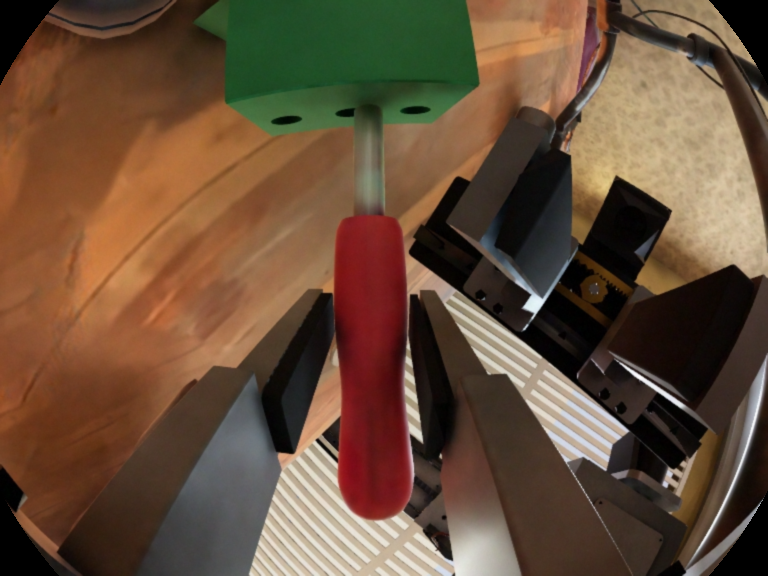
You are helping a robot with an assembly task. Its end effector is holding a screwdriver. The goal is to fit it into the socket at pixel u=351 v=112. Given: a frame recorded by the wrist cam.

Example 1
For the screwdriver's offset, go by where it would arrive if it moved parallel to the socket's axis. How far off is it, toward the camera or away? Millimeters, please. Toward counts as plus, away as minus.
+7.1 mm
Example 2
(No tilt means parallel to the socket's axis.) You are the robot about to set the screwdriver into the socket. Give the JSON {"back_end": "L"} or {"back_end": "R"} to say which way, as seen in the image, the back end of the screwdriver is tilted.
{"back_end": "L"}
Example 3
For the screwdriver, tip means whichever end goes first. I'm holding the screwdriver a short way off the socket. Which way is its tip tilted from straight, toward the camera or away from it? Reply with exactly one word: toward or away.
away
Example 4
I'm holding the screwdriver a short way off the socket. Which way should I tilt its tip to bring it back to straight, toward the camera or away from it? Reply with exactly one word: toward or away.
toward
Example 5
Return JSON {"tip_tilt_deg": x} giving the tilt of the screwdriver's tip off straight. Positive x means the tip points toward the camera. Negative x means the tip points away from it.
{"tip_tilt_deg": -16}
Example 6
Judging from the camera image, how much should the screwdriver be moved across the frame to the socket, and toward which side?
4.9 mm toward the left
